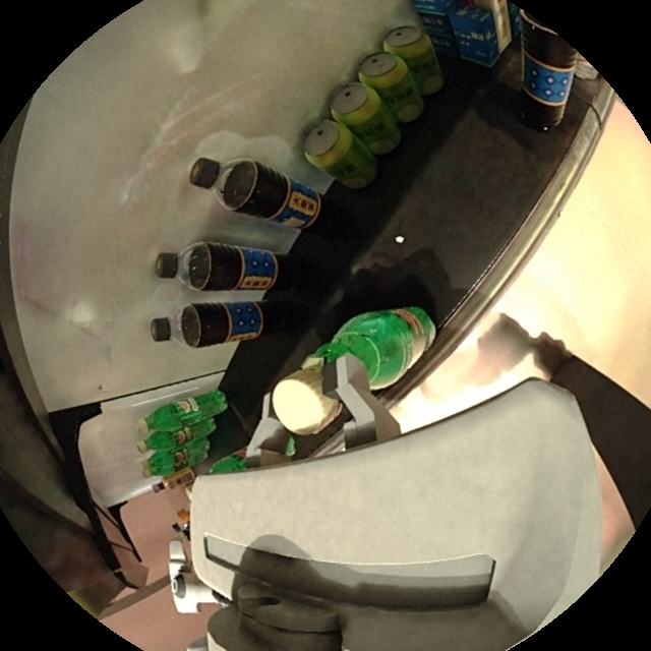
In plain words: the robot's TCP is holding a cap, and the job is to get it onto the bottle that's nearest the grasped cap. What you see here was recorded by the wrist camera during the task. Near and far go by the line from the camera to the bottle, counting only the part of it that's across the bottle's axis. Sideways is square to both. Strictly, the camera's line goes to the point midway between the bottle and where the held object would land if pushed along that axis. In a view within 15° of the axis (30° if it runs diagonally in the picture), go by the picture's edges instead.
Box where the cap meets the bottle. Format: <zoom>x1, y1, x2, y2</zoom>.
<zoom>280, 340, 410, 470</zoom>
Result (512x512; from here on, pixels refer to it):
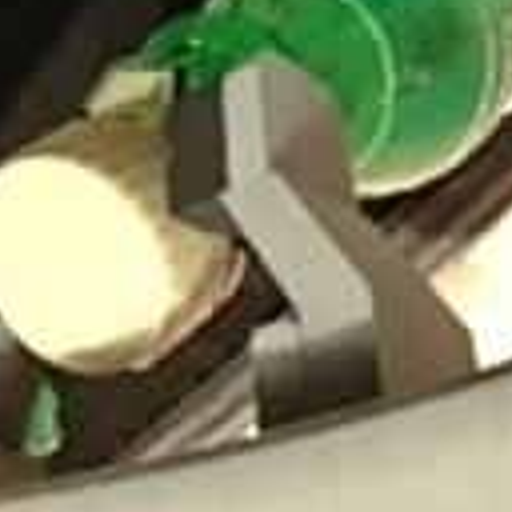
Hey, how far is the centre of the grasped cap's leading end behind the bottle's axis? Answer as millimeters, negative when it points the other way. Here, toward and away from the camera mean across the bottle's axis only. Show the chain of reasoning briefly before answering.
Leading end at [144, 216], bottle at [152, 145]
Gap along the axis ≈ 8.7 mm
Pushed straight on, it lands at [180, 197]
Its miss has a component of 1.5 px toward the viewer
Scale that way ≈ 5.6 px/mm
Offset = 1.5 / 5.6 = 0.3 mm
Answer: -0.3
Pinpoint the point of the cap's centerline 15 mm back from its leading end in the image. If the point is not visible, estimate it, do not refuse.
[79, 259]
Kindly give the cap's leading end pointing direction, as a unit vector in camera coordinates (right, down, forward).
[0.50, -0.13, 0.86]
